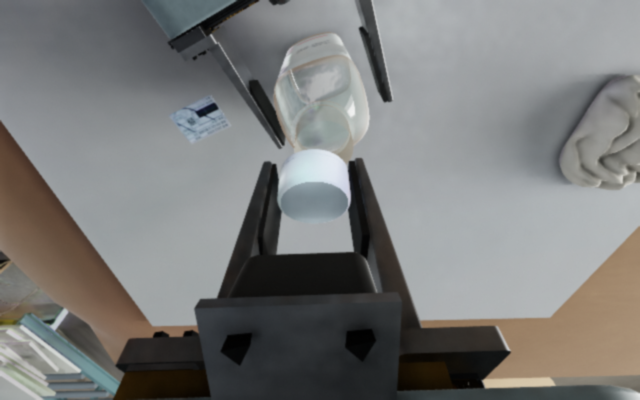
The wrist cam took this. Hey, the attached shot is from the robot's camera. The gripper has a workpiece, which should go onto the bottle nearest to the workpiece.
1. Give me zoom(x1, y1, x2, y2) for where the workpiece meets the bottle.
zoom(240, 90, 380, 230)
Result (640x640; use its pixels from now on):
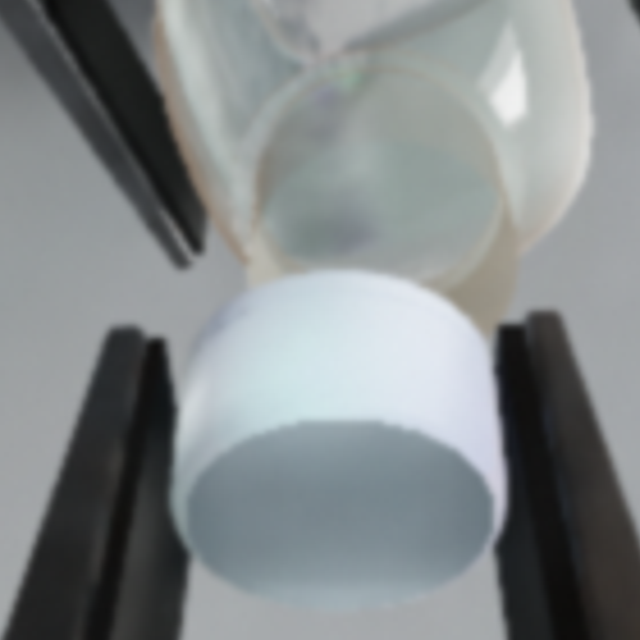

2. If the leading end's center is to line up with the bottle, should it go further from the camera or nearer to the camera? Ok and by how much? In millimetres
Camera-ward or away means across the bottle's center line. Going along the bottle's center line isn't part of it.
nearer, 10.8 mm

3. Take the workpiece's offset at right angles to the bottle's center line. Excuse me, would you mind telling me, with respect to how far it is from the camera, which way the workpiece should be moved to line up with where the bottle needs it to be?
Nearer the camera

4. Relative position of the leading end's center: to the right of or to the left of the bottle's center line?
left

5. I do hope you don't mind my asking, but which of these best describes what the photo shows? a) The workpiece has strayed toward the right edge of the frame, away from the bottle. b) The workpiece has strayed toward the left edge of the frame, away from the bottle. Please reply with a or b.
b

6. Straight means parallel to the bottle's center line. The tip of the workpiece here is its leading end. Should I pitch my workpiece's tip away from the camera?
Yes.

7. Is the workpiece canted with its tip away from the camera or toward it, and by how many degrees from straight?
Tip toward the camera, 13°

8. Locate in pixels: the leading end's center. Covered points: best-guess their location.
[338, 389]

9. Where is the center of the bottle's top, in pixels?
[384, 269]

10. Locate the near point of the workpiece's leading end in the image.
[331, 270]

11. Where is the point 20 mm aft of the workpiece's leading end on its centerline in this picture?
[340, 520]

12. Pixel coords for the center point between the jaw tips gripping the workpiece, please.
[339, 427]

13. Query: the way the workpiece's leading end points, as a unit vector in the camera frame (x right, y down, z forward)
[-0.02, -0.78, 0.63]

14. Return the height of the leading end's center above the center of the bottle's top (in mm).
9.4 mm

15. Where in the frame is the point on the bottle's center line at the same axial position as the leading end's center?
[387, 308]

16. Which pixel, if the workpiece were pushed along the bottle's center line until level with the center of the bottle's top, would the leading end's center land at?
[338, 348]

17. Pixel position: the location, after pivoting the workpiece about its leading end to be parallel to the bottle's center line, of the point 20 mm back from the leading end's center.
[340, 491]

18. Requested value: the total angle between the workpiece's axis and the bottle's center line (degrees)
13°
